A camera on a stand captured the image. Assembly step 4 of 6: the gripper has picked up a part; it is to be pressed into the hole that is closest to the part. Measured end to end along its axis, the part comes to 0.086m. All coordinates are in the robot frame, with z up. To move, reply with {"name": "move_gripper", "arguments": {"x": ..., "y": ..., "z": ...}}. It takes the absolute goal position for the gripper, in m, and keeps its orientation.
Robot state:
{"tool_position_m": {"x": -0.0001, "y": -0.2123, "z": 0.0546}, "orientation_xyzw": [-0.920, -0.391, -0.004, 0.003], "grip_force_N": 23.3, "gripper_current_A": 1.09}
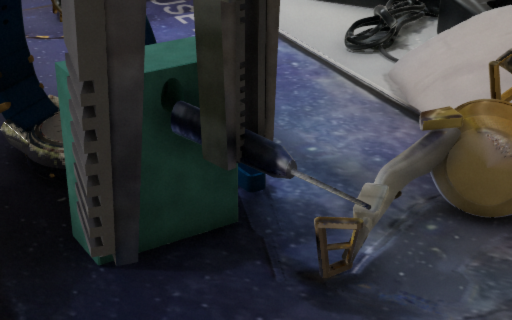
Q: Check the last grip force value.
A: 23.3 N

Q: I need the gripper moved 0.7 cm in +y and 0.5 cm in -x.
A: {"name": "move_gripper", "arguments": {"x": -0.0051, "y": -0.2053, "z": 0.0546}}
